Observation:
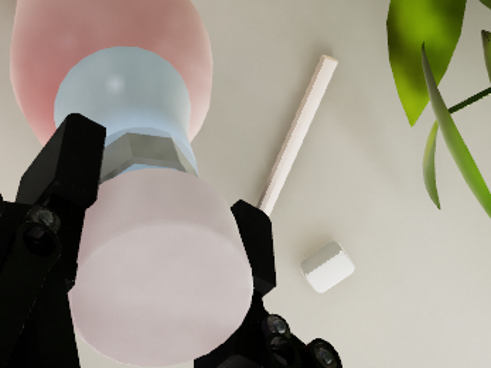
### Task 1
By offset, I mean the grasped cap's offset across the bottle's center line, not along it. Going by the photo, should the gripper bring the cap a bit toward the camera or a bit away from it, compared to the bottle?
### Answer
A bit away from the camera, 5 mm.
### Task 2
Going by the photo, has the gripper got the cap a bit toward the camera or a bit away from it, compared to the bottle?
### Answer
A bit toward the camera, 5 mm.
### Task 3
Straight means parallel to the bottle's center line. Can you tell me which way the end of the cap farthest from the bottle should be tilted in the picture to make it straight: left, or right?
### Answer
Right
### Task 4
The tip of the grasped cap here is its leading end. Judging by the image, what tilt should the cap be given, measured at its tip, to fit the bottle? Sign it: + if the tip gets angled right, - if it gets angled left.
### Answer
-2°
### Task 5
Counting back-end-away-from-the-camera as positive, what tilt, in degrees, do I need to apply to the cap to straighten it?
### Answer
-4 degrees
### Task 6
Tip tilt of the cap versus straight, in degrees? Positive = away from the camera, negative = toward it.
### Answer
-4°
